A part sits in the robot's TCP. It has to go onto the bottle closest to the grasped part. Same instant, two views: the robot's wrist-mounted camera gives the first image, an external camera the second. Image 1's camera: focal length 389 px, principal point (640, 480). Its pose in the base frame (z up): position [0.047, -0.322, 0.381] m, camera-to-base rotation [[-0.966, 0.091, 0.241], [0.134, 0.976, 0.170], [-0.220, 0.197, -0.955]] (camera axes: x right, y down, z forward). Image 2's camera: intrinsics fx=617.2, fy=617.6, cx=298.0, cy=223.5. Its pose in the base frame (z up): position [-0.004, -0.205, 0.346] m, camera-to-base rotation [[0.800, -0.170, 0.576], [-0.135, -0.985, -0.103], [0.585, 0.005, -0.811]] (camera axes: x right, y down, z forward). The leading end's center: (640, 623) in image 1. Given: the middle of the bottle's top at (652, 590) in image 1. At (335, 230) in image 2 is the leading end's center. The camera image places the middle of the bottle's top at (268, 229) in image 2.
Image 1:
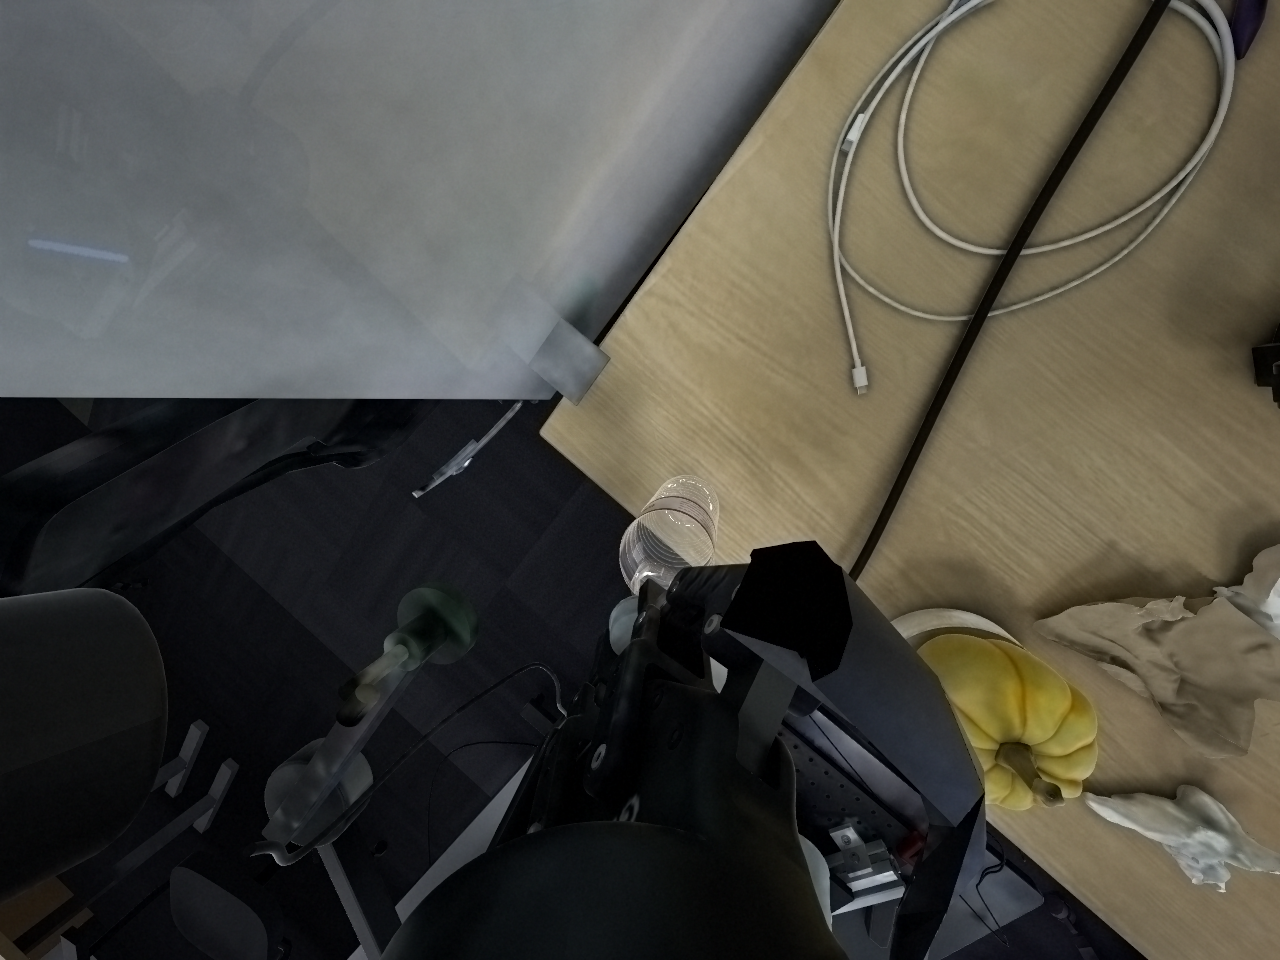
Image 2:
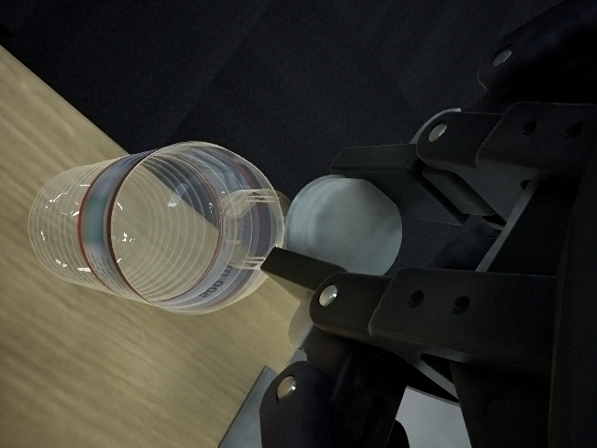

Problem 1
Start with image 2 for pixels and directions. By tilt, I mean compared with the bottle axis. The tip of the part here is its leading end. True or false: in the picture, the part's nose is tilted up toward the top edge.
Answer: True

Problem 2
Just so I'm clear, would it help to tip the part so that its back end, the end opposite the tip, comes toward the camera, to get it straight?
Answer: No

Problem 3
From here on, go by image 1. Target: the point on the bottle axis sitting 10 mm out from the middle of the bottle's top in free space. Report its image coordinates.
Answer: (648, 599)

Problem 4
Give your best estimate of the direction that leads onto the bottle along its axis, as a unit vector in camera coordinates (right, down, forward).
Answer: [0.22, -0.20, 0.96]

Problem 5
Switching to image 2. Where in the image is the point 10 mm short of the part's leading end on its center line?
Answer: (353, 233)

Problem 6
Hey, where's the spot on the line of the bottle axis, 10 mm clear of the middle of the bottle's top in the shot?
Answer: (286, 230)

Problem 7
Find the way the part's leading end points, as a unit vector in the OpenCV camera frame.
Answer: [-0.40, -0.06, 0.91]

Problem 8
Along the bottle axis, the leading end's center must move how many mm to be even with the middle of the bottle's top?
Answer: 33.2 mm

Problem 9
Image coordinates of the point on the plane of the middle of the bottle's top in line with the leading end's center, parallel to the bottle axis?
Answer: (266, 228)

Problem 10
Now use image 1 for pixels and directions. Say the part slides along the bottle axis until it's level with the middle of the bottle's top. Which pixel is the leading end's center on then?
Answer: (653, 590)

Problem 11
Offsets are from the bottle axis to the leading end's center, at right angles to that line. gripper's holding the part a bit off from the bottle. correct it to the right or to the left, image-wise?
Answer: to the left

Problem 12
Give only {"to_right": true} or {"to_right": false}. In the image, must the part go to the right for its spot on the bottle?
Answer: {"to_right": false}
